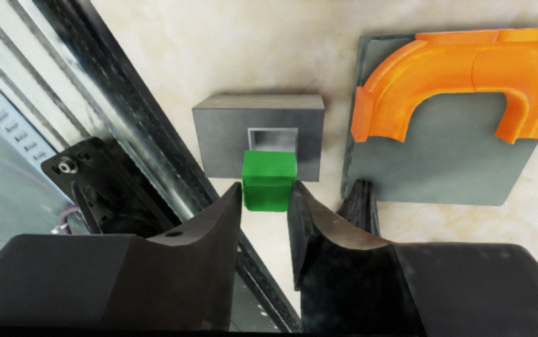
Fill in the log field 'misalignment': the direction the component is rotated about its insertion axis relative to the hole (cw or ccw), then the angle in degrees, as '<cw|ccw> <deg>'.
cw 6
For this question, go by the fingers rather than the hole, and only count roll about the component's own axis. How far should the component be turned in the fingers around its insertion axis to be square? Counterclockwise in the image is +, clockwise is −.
3°
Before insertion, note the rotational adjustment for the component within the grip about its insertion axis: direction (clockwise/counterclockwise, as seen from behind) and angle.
Counterclockwise, 3°
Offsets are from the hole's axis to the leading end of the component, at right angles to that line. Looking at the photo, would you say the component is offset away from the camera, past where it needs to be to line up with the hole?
Yes
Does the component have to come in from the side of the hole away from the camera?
Yes
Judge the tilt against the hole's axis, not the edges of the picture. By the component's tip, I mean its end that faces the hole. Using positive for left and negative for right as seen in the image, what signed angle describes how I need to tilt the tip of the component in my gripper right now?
-10°
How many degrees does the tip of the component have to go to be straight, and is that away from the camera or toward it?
17°, away from the camera
